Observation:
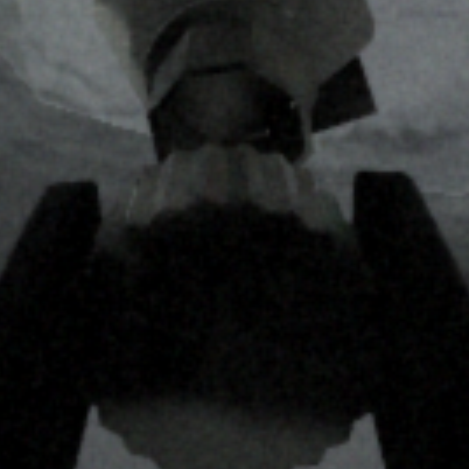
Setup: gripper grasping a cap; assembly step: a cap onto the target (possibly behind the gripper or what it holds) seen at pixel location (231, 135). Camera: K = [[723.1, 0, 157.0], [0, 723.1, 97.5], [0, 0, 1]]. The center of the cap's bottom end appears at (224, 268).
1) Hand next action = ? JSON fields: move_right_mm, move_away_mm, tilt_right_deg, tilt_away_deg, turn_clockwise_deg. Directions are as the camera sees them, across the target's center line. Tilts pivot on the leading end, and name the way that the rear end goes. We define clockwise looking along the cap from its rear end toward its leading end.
{"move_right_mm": 0.7, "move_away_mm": 0.2, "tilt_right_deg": 0, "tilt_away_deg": 18, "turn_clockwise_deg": 0}
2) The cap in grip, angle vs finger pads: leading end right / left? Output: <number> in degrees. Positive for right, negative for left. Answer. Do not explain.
-1
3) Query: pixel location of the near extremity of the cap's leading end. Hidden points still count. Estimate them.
(225, 140)
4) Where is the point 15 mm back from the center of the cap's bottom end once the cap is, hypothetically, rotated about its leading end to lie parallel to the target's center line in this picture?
(223, 366)
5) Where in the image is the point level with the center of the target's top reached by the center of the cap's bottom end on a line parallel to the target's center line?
(226, 134)
